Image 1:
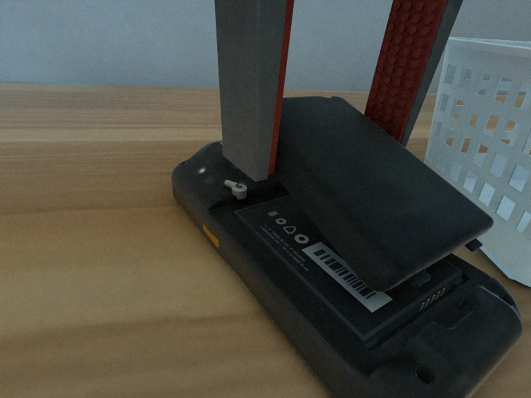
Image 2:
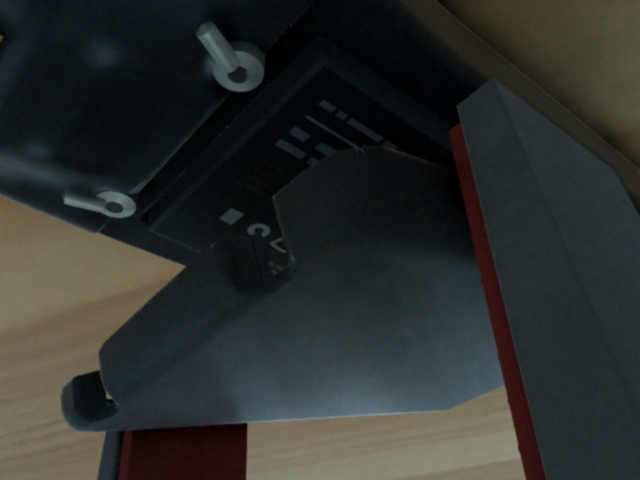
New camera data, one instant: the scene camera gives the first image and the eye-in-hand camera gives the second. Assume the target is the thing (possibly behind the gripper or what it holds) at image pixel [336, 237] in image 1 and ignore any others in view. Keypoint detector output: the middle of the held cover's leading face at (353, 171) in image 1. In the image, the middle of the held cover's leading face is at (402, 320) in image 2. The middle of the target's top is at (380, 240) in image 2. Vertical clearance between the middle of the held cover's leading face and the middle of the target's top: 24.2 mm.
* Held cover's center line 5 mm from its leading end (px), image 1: (359, 161)
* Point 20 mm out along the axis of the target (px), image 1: (346, 193)
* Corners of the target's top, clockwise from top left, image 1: (231, 210), (322, 184), (466, 271), (364, 342)
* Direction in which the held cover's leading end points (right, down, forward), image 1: [-0.25, 0.70, 0.67]
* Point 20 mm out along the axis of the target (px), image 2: (386, 331)
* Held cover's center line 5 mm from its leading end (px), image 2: (412, 350)
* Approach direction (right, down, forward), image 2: [-0.01, -0.80, 0.60]
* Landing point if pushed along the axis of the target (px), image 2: (391, 204)
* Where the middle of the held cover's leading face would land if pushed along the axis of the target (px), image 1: (342, 223)
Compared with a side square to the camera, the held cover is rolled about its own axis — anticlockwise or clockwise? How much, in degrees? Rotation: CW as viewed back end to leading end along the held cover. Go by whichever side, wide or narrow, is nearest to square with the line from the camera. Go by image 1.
Clockwise, 29°
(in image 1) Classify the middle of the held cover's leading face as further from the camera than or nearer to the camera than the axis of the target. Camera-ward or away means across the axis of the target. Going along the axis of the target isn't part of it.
Further
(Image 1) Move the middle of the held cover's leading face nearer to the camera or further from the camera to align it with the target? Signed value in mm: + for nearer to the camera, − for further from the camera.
10.9
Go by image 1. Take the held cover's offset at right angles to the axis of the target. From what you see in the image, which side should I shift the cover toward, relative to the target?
The left
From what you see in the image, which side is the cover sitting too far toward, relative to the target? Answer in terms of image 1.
The right
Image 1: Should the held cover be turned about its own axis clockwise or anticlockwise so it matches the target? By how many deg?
0°
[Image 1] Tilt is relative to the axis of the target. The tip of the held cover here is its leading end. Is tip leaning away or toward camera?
away
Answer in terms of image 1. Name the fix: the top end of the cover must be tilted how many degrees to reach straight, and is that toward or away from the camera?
9 degrees away from the camera
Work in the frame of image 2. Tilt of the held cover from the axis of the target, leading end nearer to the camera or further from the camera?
Nearer
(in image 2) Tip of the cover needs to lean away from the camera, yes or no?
Yes
